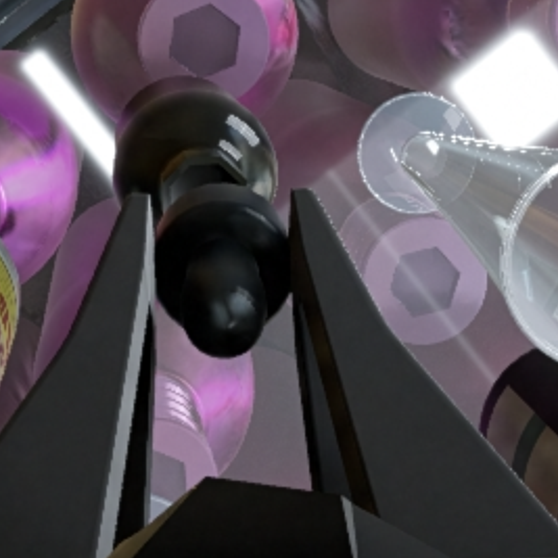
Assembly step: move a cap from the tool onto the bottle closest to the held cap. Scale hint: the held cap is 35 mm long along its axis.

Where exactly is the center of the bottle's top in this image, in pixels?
(205, 198)
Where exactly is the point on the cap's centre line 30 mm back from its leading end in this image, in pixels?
(223, 315)
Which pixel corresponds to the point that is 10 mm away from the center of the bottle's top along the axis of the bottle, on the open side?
(209, 209)
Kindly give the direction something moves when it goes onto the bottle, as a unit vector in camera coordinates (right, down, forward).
[-0.08, -0.04, 1.00]
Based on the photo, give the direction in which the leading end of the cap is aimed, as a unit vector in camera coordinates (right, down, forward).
[0.01, -0.11, 0.99]
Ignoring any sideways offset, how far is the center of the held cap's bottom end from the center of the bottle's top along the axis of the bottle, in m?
Unclear when looking along the axis: roughly 0.0240 to 0.0450 m. A look from the side would settle it.
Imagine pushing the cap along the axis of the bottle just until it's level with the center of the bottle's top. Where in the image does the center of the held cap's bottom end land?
(206, 210)
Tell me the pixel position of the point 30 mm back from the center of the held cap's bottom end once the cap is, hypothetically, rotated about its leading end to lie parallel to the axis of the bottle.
(242, 301)
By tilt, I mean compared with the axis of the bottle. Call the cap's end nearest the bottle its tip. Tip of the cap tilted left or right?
Right
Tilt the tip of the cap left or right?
Left
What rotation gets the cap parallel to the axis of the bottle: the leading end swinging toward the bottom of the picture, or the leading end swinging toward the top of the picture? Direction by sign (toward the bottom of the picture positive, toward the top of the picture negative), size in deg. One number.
4
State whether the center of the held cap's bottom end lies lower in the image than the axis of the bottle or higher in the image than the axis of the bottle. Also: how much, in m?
Lower, 0.0022 m
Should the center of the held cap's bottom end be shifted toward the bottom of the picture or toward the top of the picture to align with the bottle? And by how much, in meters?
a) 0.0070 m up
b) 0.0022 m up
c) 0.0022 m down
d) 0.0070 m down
b
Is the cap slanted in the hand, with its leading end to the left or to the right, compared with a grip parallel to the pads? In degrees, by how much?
Right, 1 deg
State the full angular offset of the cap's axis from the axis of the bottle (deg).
6 deg
